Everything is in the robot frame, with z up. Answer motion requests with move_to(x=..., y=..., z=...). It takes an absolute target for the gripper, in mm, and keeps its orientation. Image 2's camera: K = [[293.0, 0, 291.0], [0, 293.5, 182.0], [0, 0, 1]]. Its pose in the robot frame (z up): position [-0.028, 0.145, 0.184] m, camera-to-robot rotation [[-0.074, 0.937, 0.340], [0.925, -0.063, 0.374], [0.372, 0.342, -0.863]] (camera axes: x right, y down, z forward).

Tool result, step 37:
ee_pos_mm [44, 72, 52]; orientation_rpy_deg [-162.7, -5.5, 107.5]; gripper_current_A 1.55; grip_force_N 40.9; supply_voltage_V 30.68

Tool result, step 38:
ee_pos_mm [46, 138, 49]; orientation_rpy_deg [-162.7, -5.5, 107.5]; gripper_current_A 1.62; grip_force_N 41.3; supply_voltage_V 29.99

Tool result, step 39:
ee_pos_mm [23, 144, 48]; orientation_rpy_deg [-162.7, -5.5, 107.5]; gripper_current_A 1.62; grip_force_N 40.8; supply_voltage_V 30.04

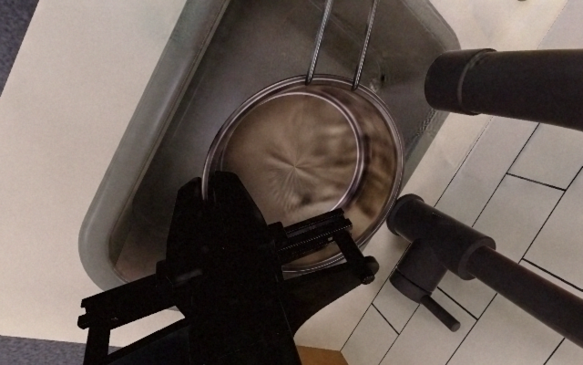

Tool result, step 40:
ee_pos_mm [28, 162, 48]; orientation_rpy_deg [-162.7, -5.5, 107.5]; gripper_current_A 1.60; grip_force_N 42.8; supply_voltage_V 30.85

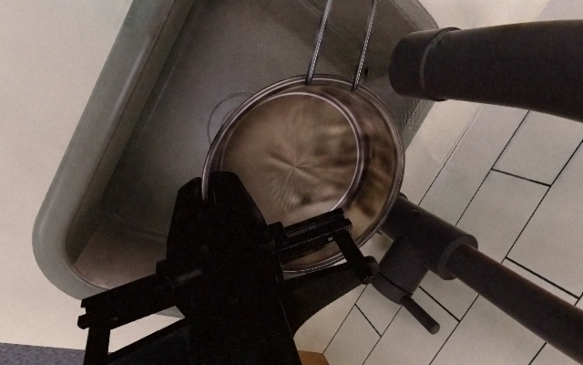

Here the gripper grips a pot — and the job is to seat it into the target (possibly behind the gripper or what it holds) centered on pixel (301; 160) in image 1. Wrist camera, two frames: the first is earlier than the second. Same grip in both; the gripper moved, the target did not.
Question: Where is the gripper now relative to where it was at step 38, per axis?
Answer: [-18, 24, -1]

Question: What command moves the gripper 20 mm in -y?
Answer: move_to(x=28, y=142, z=48)
